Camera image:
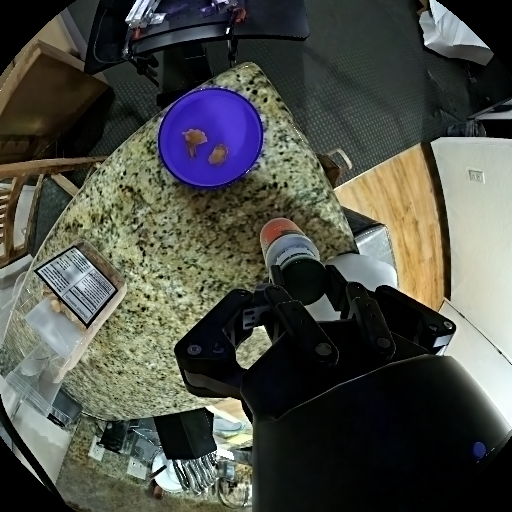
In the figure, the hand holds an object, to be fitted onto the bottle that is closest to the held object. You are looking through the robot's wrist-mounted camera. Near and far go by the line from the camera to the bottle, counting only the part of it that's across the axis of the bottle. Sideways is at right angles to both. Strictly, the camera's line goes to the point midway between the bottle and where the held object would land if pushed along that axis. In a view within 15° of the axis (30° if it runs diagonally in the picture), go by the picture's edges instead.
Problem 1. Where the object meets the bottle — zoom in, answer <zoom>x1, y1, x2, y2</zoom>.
<zoom>250, 220, 350, 320</zoom>
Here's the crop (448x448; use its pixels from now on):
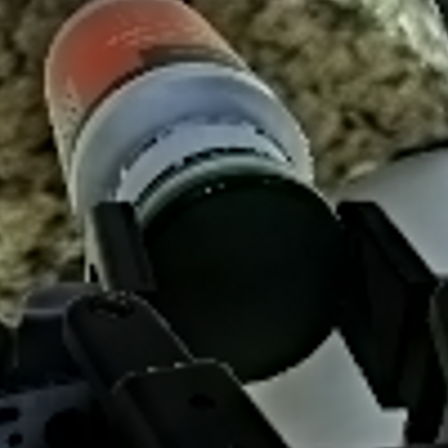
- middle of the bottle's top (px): [221, 241]
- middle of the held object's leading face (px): [228, 255]
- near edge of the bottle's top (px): [178, 160]
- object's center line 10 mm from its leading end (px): [239, 279]
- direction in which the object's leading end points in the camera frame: [0.01, -0.30, 0.95]
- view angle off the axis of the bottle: 31 degrees
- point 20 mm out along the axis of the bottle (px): [249, 295]
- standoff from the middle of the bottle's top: 6.0 mm
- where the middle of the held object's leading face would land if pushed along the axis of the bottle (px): [220, 240]
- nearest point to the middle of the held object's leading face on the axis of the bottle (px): [229, 256]
